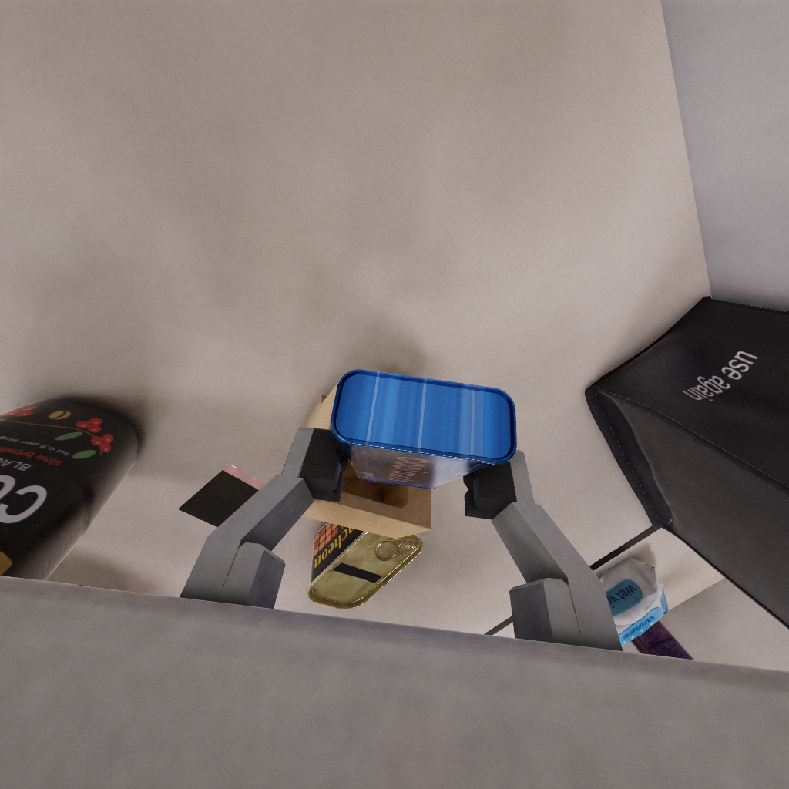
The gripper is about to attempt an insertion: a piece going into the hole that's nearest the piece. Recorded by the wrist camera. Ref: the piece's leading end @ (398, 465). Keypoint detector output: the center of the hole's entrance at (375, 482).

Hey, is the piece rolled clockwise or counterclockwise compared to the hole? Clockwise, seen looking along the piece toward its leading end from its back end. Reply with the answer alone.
Counterclockwise

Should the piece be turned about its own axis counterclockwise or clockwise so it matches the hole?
Clockwise
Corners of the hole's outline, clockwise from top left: (342, 454), (409, 476), (407, 510), (335, 489)
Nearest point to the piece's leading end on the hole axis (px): (398, 469)
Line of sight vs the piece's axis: 9°

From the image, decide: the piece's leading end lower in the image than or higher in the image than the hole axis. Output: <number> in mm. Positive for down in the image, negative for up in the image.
-2

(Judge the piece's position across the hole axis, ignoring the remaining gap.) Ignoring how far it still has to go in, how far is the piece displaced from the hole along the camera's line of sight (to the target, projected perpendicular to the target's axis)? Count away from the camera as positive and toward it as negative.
+1 mm

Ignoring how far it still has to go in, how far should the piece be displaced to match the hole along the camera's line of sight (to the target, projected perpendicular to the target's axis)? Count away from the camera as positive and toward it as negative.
-1 mm
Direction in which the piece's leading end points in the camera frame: [-0.06, 0.37, 0.93]
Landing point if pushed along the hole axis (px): (375, 478)
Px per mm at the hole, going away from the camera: 1.7

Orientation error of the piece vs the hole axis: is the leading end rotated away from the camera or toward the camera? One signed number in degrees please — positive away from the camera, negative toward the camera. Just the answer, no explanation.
31

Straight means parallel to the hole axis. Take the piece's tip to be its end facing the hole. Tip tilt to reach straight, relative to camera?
31° toward the camera.
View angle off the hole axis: 33°
